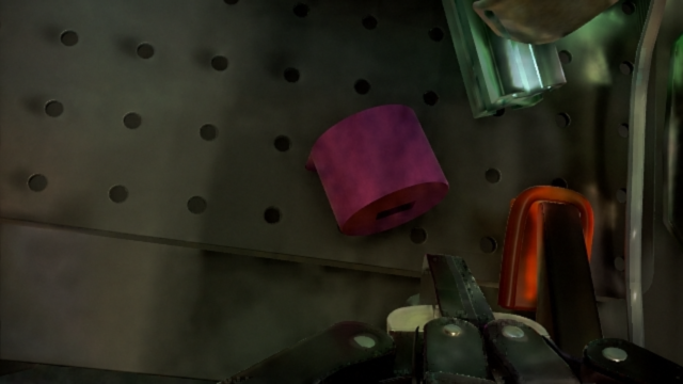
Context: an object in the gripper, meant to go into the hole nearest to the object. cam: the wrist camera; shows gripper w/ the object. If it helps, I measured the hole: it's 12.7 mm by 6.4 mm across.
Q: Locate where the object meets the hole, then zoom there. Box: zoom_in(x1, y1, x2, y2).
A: zoom_in(290, 170, 450, 330)
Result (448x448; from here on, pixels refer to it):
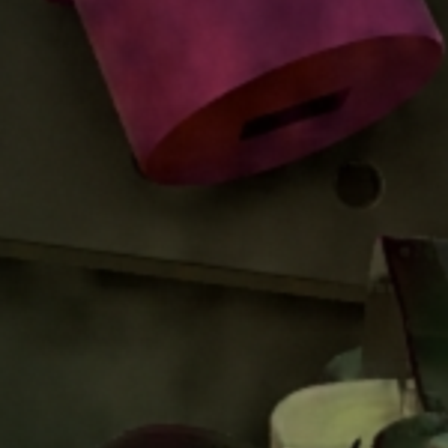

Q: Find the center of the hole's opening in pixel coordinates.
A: (294, 114)

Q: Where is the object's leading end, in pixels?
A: (350, 360)

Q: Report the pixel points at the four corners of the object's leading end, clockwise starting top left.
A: (313, 363), (396, 329), (386, 357), (305, 390)

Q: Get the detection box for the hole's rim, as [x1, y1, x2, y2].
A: [237, 85, 353, 142]

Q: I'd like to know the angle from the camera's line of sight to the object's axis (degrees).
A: 67

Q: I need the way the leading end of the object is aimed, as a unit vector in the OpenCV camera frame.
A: [-0.44, -0.70, 0.57]

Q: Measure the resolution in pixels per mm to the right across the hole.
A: 9.2

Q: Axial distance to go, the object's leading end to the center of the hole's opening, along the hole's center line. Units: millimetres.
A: 27.2 mm

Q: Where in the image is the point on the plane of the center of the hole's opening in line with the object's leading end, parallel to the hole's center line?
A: (251, 126)

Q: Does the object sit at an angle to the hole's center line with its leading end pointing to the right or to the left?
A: Left

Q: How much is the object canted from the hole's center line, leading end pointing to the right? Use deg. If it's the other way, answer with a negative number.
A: -9

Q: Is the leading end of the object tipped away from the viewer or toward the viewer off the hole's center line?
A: Away

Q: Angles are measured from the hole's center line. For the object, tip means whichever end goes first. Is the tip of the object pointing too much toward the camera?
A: No

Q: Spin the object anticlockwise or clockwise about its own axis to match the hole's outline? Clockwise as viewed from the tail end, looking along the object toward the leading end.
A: Anticlockwise

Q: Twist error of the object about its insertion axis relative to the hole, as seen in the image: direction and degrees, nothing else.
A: clockwise 7°

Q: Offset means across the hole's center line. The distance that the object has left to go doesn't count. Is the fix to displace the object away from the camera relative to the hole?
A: Yes

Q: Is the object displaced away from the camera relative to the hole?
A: No
